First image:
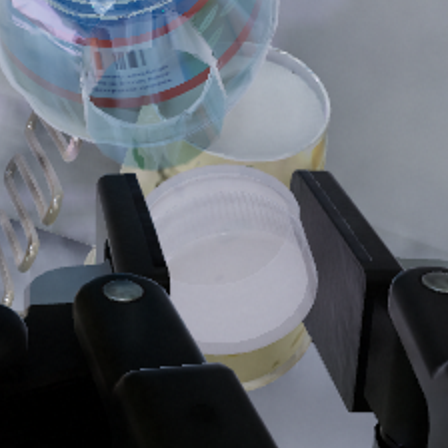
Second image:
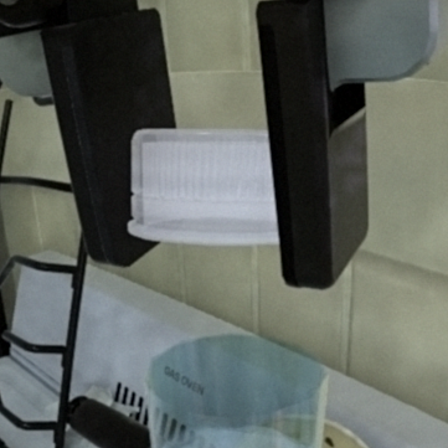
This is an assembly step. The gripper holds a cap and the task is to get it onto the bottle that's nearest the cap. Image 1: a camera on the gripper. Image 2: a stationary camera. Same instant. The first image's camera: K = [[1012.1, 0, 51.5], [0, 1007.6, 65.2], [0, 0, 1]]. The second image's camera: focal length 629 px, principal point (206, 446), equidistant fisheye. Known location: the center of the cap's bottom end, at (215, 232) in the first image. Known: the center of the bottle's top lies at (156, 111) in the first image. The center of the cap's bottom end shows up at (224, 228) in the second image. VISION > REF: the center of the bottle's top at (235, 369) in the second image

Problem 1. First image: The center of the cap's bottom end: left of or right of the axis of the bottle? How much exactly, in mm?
right, 4.0 mm
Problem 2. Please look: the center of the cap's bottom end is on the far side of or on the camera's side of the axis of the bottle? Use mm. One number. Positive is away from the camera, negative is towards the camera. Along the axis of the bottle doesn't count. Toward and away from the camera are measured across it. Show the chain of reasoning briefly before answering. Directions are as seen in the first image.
The first image: leading end at (215, 232), bottle at (156, 111)
The second image: leading end at (224, 228), bottle at (235, 369)
Let g be the gap along the axis, d the offset away from the first image's camera, and s the offset to the right in the first image
s ≈ 4.0 mm
In the first image it looks 21.7 mm out along the axis: 0.49 g + 0.87 d - 0.02 s = 21.7
In the second image it looks 21.2 mm out along the axis: 0.89 g + 0.45 d + 0.07 s = 21.2
Solving: g = 15.2 mm, d = 16.5 mm
Answer: 16.5
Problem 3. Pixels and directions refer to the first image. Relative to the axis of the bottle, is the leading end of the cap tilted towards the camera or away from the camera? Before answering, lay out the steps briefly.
Leading end at (215, 232)
10 mm back along its center line: (225, 275)
If it were straight, that would be at (226, 270)
The difference has a component of 4.8 px away from the camera
At about 5.1 px/mm, that's 4.8 / 5.1 = 0.9 mm
Its tail end leans asin(0.9 / 10) = 5° that way, so its leading end points towards the camera
Answer: towards
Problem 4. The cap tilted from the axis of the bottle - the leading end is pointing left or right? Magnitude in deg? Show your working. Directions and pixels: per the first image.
Leading end at (215, 232)
10 mm back along its center line: (225, 275)
If it were straight, that would be at (226, 270)
The difference has a component of 1.7 px left
At about 6.46 px/mm, that's 1.7 / 6.46 = 0.3 mm
Its tail end leans asin(0.3 / 10) = 2° that way, so its leading end points right
Answer: right, 2 degrees
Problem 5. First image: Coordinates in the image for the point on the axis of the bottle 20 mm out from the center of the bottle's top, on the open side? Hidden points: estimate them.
(172, 173)
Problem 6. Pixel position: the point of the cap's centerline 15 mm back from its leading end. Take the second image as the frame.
(225, 129)
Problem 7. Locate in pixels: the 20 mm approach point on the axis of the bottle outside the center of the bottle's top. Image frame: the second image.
(232, 223)
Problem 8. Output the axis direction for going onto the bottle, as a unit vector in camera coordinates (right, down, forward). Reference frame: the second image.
[0.04, 0.83, 0.56]
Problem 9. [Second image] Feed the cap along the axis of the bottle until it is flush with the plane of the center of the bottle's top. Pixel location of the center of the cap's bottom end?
(226, 321)
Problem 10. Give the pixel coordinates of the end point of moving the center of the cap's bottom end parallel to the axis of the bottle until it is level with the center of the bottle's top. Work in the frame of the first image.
(200, 182)
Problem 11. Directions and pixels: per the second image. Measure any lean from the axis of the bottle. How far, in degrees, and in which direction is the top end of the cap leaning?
2° to the right
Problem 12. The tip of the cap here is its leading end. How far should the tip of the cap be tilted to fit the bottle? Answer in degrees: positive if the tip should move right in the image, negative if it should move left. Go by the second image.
+2°
